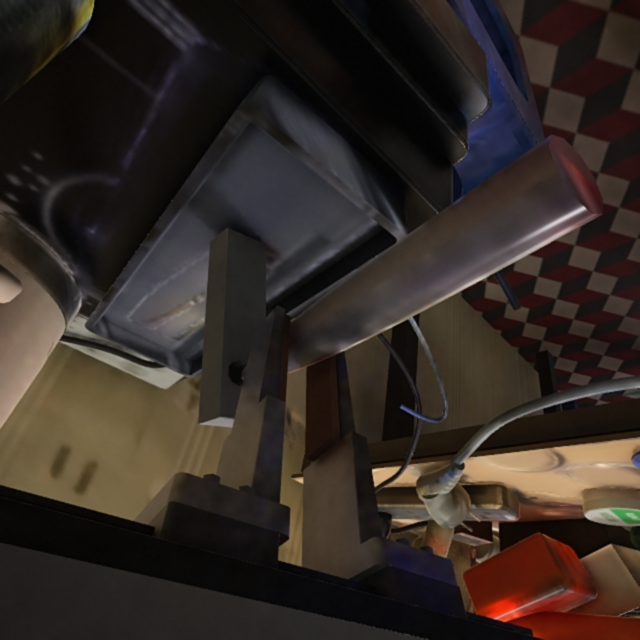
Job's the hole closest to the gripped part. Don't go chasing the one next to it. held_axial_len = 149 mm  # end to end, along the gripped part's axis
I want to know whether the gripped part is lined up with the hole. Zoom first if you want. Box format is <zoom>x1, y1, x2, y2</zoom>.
<zoom>190, 340, 290, 440</zoom>
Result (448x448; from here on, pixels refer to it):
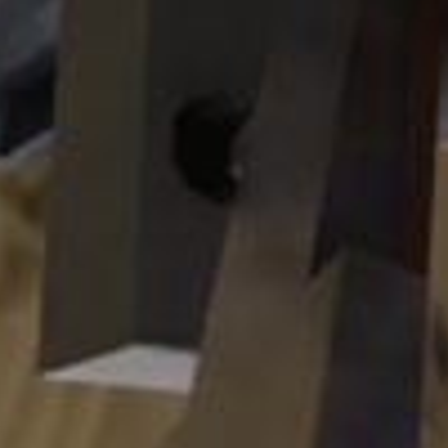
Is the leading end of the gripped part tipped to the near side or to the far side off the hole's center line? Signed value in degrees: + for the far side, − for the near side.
9
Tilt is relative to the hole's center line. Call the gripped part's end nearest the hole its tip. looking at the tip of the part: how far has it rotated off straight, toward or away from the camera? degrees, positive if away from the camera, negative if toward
+9°
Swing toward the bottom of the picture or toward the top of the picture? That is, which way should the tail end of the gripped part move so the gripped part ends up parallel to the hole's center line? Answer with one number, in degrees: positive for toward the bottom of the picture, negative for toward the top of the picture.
5
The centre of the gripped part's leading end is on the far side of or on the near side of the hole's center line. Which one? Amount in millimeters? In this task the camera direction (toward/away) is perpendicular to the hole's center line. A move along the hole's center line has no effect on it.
0.9 mm to the near side
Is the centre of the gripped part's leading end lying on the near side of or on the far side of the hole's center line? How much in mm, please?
0.9 mm to the near side
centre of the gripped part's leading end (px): [265, 161]
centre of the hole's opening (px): [221, 145]
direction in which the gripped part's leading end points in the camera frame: [-0.55, 0.36, 0.75]
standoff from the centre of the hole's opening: 6.9 mm
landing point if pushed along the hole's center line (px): [226, 176]
